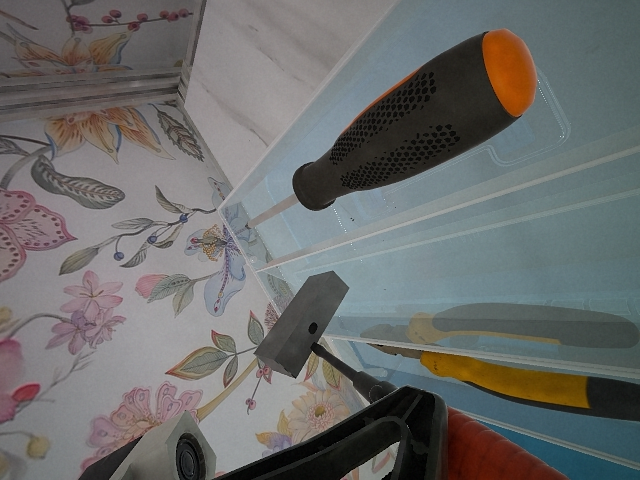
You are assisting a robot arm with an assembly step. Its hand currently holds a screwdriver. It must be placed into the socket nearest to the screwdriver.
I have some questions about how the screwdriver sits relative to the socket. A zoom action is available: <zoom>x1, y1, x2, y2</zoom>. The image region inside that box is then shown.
<zoom>270, 300, 370, 400</zoom>
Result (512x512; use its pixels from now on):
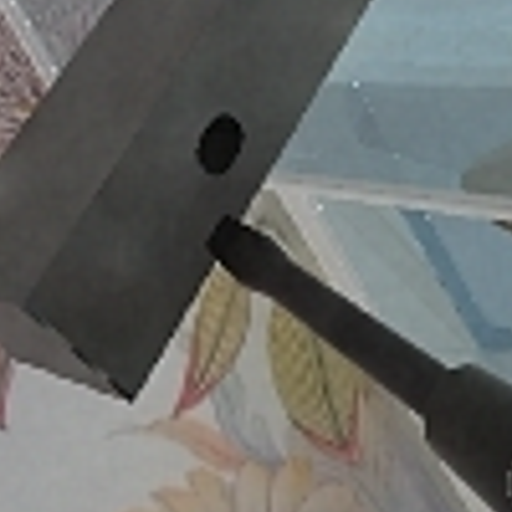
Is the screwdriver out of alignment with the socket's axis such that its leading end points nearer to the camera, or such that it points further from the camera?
Further
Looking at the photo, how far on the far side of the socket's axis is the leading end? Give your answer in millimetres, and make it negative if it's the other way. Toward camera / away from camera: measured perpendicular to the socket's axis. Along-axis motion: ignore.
-1
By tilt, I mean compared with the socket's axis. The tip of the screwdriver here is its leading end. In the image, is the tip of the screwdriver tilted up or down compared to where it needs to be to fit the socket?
up
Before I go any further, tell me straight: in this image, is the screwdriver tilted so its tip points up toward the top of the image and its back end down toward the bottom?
Yes
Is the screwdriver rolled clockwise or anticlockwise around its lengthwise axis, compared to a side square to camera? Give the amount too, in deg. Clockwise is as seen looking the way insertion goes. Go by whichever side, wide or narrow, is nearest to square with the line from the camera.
Unclear from this view: somewhere between 22 degrees clockwise and 7 degrees anticlockwise. I'd look again from closer, or from another side.
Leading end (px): x=215, y=231
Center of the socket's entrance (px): x=220, y=144
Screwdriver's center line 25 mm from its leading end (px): x=320, y=308
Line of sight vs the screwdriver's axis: 29 degrees
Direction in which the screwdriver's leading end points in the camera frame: [-0.43, 0.06, 0.90]
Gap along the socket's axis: 2 mm
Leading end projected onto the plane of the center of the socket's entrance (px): x=206, y=229
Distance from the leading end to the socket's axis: 9 mm
